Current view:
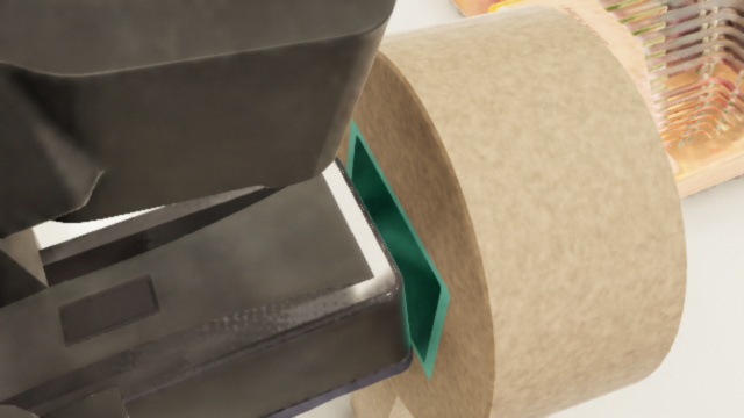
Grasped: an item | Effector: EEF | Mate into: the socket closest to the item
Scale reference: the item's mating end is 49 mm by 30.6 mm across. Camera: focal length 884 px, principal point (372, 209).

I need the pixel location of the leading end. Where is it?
(377, 252)
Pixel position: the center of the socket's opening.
(389, 246)
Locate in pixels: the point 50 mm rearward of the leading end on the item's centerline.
(177, 327)
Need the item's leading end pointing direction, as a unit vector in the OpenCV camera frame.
[0.93, -0.34, 0.17]
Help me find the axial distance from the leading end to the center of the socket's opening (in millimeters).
4 mm
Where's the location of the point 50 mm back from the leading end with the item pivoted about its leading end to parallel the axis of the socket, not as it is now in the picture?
(172, 311)
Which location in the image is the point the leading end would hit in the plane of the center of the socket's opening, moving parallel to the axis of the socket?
(391, 248)
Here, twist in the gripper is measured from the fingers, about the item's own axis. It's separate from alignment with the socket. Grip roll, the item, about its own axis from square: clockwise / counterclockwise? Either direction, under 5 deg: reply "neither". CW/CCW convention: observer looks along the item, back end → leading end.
counterclockwise
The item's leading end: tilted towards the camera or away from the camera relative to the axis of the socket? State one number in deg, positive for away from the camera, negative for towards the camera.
-8.3
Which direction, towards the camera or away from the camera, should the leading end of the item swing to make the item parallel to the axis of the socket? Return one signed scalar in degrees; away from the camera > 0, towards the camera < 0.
+8.3
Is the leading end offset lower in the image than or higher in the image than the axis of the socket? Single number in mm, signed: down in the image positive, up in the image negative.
+1
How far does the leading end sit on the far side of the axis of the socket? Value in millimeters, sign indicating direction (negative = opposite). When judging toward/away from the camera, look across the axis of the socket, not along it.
-1
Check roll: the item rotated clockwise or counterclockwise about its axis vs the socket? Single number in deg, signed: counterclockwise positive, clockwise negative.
+4.5
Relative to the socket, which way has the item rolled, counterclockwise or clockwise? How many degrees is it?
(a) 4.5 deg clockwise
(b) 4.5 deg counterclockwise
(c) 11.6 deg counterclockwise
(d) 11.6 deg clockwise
b
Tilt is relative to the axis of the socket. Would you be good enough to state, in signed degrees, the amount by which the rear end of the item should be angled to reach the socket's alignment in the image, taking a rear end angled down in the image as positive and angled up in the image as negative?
-4.5°
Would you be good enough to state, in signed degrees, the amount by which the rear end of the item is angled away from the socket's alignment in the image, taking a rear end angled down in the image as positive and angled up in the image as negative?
+4.5°
